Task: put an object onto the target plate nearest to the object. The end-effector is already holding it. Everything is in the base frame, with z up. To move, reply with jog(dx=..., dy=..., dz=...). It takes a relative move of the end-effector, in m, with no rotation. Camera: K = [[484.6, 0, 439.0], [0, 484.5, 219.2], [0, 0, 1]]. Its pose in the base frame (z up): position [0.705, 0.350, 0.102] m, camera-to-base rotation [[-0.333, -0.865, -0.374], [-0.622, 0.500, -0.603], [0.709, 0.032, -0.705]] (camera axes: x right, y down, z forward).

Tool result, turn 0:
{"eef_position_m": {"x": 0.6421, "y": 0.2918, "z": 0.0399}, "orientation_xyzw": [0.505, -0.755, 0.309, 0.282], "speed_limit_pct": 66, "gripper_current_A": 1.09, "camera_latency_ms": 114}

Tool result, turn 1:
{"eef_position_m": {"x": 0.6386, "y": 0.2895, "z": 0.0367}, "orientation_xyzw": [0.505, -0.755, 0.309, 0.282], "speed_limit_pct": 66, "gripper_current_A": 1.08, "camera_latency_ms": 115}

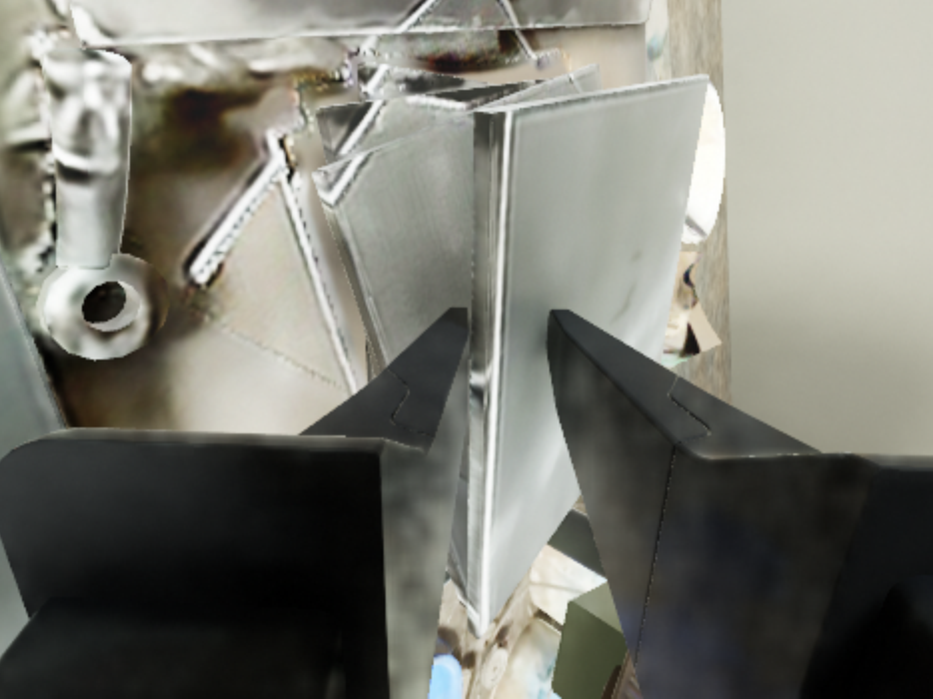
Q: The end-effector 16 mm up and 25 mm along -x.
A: jog(dx=-0.0250, dy=0.0000, dz=0.0160)

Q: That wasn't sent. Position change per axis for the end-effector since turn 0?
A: {"x": -0.0035, "y": -0.0023, "z": -0.0032}

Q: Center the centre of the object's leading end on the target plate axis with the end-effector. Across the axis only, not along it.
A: jog(dx=0.0005, dy=0.0002, dz=0.0000)
